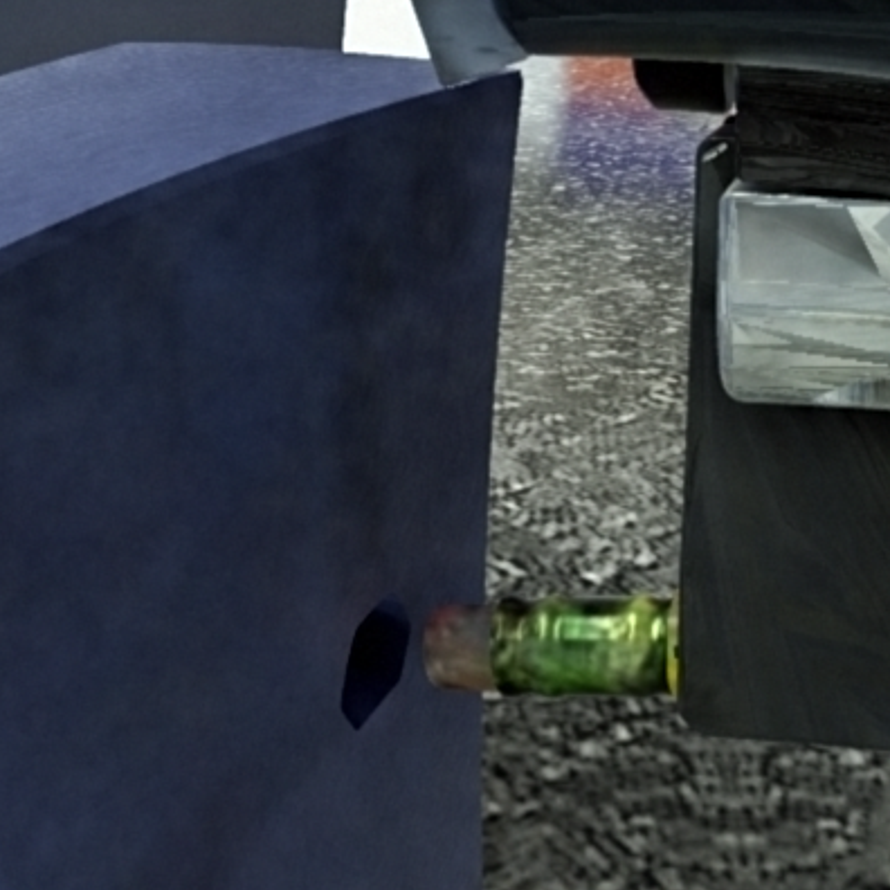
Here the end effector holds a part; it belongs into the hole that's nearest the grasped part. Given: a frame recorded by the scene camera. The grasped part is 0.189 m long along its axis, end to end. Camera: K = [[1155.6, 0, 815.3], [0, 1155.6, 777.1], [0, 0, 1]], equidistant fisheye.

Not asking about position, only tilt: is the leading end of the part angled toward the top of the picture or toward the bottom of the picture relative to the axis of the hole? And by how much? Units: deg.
Down, 16 degrees
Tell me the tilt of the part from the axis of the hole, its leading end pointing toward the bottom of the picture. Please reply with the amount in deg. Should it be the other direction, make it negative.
16
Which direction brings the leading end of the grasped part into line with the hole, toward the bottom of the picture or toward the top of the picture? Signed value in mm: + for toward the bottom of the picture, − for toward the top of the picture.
2.4
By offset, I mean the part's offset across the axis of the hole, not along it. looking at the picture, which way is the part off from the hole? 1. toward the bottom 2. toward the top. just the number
2
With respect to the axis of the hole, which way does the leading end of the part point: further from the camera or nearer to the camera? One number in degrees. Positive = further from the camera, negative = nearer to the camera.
1
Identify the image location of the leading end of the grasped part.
(435, 647)
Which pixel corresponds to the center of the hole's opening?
(376, 664)
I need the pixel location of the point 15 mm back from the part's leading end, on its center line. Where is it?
(635, 646)
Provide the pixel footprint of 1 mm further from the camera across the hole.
5.5
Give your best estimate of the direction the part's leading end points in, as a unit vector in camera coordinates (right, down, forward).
[-1.00, -0.02, 0.05]
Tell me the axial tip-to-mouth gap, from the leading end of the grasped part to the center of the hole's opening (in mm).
4.1 mm
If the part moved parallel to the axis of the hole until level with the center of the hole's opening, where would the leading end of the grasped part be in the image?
(387, 633)
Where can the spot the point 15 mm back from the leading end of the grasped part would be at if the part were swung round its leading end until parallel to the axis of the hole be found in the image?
(625, 706)
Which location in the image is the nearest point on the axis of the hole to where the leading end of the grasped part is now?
(425, 679)
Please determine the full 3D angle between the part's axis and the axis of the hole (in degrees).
16 degrees
